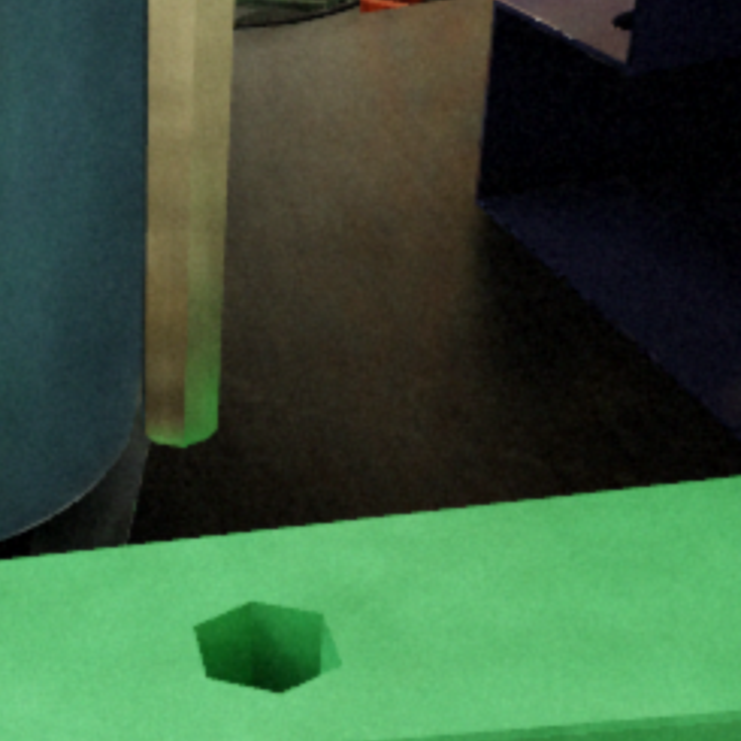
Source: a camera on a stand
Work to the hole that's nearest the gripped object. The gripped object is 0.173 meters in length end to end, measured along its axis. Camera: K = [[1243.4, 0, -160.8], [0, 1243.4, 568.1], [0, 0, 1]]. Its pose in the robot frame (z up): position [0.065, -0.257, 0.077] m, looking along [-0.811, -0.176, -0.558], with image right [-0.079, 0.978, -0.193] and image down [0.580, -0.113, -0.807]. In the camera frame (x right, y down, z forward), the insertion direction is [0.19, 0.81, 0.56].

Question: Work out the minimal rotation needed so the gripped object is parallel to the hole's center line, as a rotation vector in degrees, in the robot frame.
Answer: [4, 2, 0]

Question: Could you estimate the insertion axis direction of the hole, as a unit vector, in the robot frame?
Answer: [0.00, 0.00, -1.00]

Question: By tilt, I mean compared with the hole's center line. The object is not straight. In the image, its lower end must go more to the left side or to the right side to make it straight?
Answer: right

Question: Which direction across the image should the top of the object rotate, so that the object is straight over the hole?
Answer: Left

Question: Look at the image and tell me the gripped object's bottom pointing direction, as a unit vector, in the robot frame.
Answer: [0.04, -0.07, -1.00]

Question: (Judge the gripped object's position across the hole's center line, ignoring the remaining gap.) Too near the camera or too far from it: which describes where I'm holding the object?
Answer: Too far from it.

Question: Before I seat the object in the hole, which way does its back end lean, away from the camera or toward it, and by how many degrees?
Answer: Away from the camera, by 3 degrees.

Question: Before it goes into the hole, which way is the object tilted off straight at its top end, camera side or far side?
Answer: Far side

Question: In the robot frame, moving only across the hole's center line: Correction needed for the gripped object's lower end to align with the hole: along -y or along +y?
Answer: +y

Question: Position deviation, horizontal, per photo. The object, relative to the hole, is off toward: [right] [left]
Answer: Left

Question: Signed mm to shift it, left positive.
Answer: -4.7 mm

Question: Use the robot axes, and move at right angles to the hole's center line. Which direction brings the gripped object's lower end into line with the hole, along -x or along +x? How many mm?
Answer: 2.5 mm +x
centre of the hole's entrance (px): (265, 645)
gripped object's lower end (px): (177, 435)
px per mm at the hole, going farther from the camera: 10.3
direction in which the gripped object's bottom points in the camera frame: [0.12, 0.84, 0.54]
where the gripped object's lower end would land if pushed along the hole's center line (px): (186, 628)
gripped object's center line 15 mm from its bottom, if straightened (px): (165, 181)
